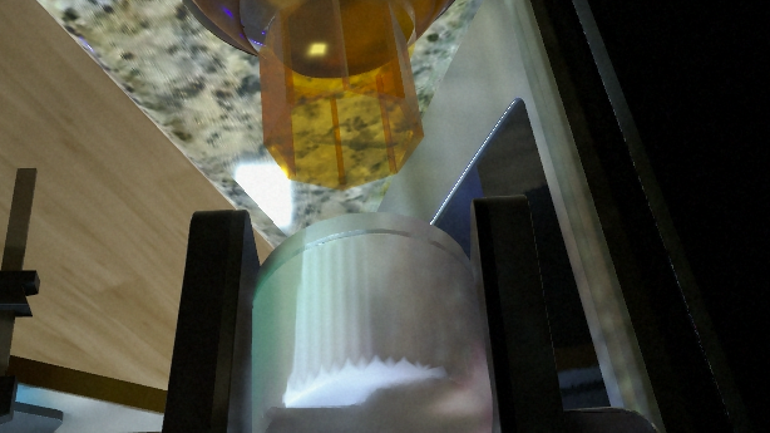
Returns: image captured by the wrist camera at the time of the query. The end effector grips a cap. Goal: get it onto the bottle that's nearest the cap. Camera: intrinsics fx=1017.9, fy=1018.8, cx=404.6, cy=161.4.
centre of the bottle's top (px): [345, 140]
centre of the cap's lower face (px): [364, 293]
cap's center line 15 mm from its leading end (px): [374, 382]
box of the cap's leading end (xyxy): [252, 211, 473, 365]
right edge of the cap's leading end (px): [475, 279]
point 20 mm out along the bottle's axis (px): [358, 242]
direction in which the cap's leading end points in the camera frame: [-0.11, -0.64, 0.76]
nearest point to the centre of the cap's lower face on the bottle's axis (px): [367, 315]
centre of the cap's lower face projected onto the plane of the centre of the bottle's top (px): [341, 116]
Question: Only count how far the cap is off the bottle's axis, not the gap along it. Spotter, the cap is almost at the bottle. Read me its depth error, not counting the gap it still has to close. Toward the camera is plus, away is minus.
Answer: +6 mm
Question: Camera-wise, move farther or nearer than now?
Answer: Farther
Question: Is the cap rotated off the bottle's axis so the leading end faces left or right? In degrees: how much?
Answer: right, 1°
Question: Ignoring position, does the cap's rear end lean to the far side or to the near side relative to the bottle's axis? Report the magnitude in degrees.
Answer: near side, 10°
